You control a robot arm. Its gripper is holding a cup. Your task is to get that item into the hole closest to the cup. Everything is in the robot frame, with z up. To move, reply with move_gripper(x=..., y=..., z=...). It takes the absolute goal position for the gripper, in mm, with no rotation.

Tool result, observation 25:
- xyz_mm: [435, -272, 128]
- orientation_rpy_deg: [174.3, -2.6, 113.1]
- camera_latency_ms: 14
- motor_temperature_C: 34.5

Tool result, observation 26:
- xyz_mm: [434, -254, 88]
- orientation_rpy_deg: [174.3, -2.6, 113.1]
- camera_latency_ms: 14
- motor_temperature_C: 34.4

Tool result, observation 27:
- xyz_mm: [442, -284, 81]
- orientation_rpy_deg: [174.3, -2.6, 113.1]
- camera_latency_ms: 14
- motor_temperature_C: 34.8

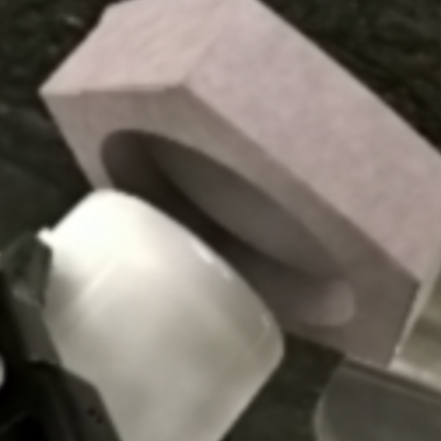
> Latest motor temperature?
34.8 C
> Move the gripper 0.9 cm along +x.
move_gripper(x=451, y=-284, z=81)
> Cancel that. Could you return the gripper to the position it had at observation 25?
move_gripper(x=435, y=-272, z=128)
